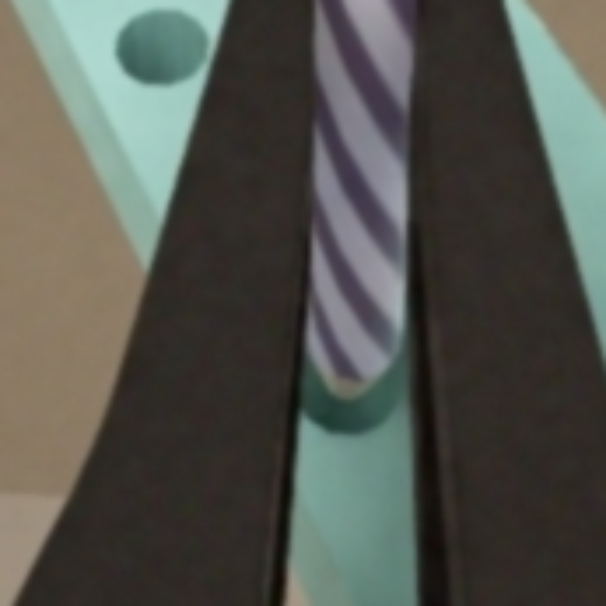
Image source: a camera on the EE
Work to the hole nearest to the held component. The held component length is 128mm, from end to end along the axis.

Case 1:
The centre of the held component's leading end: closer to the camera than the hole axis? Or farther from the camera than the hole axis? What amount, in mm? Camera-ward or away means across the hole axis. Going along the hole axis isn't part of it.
1.9 mm closer
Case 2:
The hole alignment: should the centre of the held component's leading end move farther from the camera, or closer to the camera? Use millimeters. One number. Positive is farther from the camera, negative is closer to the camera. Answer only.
1.9
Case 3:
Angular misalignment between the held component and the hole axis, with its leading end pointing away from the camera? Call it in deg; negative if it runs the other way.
1
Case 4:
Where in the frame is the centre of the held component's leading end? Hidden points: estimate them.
(347, 382)
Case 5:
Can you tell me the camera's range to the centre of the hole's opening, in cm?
16.5 cm
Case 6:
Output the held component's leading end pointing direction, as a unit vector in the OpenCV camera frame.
[0.04, 0.66, 0.75]
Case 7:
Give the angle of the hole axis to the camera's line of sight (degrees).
25
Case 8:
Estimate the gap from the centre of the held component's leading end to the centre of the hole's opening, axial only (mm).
4.0
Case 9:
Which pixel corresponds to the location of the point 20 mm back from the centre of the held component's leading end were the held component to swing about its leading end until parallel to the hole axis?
(352, 260)
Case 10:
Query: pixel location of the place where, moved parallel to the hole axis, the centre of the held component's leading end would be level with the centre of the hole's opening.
(346, 404)
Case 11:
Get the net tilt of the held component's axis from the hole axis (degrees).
1
